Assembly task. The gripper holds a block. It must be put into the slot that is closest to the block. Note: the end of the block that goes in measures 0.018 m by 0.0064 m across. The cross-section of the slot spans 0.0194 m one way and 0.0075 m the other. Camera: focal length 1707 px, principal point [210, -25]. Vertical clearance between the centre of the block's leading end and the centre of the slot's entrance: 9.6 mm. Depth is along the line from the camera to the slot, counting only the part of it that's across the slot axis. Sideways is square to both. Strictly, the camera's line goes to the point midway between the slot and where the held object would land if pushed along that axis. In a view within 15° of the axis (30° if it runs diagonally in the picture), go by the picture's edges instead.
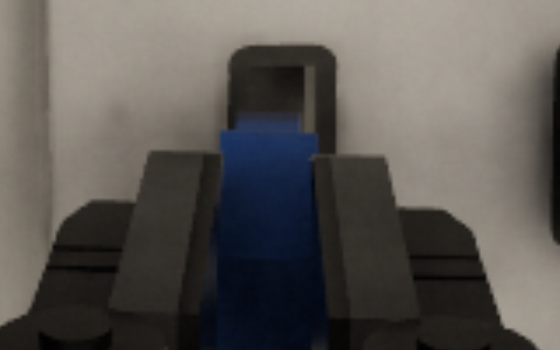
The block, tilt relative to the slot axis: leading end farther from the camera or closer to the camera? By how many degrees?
3.4° closer
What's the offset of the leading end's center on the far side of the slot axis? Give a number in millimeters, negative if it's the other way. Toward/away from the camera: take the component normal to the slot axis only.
+0.8
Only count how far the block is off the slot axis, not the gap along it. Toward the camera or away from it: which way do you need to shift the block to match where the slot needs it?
Toward
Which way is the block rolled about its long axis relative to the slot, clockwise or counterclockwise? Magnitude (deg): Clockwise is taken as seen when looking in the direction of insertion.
0.7° clockwise
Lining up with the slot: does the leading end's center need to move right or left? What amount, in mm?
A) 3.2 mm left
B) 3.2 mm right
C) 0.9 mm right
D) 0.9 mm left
B
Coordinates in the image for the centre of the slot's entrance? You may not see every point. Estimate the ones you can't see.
[282, 153]
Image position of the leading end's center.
[266, 194]
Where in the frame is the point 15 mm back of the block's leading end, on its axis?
[265, 255]
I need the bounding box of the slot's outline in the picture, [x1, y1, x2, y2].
[247, 64, 317, 240]
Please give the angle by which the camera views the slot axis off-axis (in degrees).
15.8
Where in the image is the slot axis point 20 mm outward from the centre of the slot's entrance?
[305, 205]
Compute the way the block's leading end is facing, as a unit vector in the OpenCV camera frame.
[0.04, -0.25, 0.97]
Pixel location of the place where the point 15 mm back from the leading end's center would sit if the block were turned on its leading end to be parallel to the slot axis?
[282, 239]
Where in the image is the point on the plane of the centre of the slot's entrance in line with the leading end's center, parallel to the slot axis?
[257, 170]
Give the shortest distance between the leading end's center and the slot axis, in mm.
3.2
